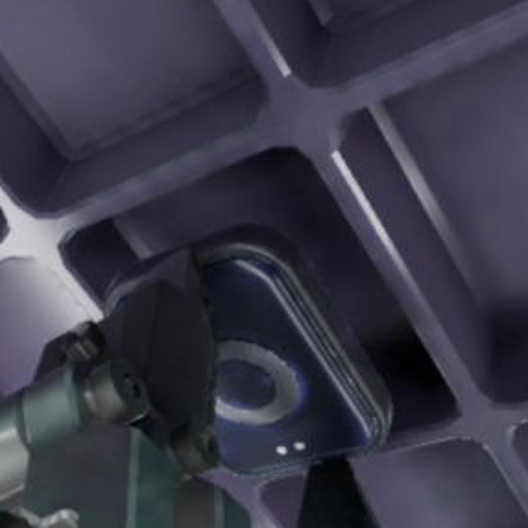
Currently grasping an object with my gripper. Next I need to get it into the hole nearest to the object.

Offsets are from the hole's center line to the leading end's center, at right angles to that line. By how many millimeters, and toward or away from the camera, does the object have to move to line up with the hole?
3 mm away from the camera.
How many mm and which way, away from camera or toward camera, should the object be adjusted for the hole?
3 mm away from the camera.
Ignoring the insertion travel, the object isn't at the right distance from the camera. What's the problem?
It's too close to the camera.
